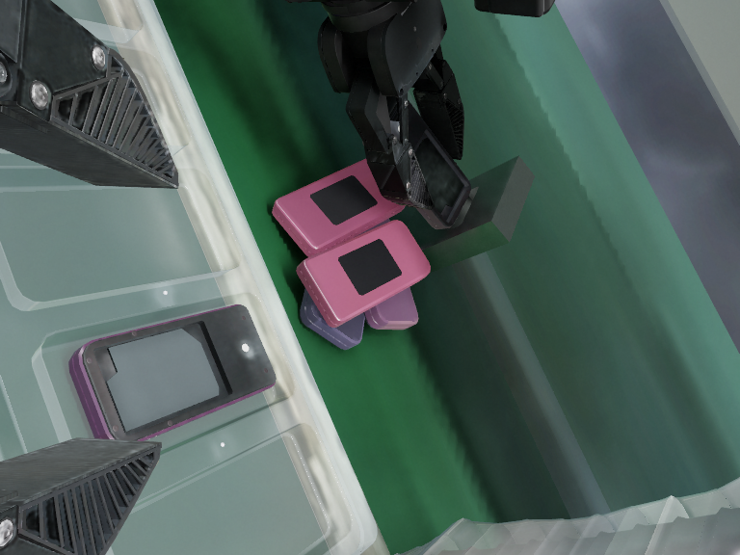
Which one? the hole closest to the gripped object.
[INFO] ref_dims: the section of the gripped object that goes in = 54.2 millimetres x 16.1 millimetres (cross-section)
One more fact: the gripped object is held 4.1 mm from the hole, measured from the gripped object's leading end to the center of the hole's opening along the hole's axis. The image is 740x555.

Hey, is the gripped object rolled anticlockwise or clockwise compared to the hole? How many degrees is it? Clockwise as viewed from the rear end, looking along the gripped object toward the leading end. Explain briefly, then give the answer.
Across its leading end, its midline runs from (445, 229) to (466, 191)
Matched to the hole, that would run from (450, 229) to (462, 192)
So it's rolled about 12° clockwise
Answer: 12 degrees clockwise

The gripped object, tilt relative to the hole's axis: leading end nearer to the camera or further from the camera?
Further

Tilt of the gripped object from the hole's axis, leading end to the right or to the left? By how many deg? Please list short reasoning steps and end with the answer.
Leading end at (456, 210)
50 mm back along its center line: (424, 170)
If it were straight, that would be at (420, 168)
The difference has a component of 2.0 px to the right
At about 1.22 px/mm, that's 2.0 / 1.22 = 1.6 mm
Its rear end leans asin(1.6 / 50) = 2° that way, so its leading end points to the left
Answer: 2 degrees left
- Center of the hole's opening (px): (463, 207)
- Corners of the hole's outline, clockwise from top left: (465, 192), (479, 185), (461, 224), (446, 231)
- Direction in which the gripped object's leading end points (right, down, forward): [0.60, 0.61, 0.51]
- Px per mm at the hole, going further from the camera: 0.4
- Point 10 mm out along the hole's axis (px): (456, 199)
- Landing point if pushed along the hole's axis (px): (459, 213)
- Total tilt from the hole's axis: 10 degrees
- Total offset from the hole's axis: 7.3 mm
